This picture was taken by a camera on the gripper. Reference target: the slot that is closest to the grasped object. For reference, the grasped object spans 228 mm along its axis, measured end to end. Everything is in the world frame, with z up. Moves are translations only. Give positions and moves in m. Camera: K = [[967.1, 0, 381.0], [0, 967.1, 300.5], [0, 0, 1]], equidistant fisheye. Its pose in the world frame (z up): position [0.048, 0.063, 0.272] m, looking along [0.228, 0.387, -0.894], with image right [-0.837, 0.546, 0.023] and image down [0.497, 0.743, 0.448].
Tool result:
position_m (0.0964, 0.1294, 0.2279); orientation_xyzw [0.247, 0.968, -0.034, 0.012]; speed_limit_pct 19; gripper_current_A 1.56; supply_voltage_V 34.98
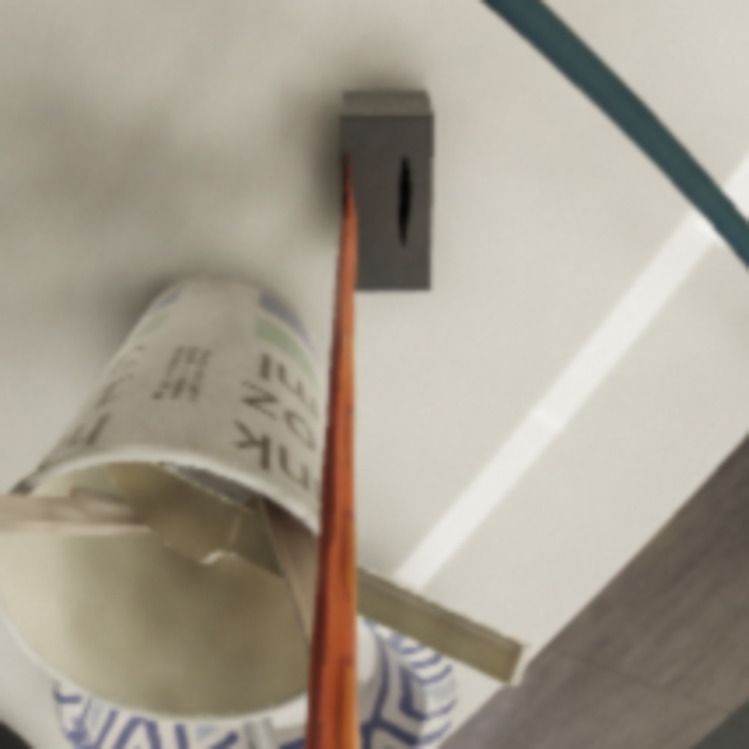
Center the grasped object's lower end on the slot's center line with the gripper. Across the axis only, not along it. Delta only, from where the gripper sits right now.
(-0.0114, 0.0102, 0.0000)

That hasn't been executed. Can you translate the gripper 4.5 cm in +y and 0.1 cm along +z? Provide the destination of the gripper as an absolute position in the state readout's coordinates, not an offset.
(0.0964, 0.1744, 0.2289)
